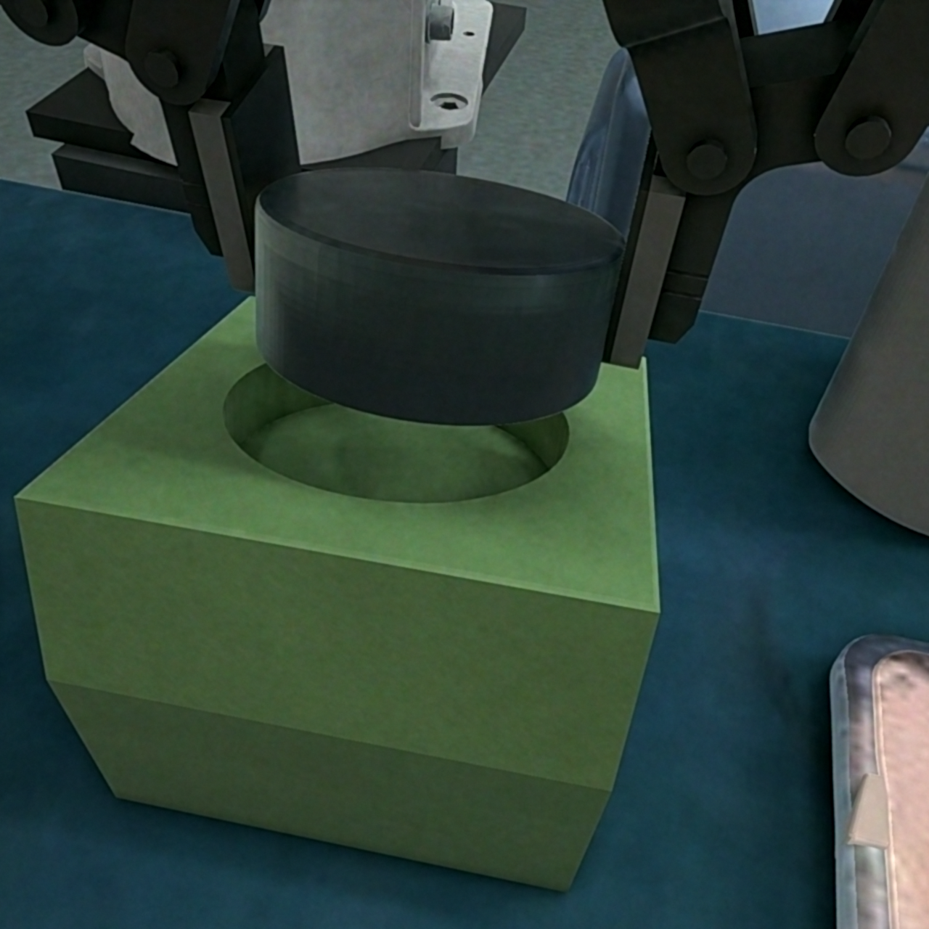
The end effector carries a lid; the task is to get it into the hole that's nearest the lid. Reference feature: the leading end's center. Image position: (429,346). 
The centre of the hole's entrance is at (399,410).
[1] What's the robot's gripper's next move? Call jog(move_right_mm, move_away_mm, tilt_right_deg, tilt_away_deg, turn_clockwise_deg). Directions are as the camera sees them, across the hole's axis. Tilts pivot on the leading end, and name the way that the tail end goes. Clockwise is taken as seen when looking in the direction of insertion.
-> jog(-4.6, 7.1, -1, 0, 0)
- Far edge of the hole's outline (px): (406,344)
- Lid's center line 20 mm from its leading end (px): (442,236)
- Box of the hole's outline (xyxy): [223, 343, 568, 502]
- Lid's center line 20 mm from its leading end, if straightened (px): (439,236)
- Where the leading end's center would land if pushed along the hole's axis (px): (422,428)
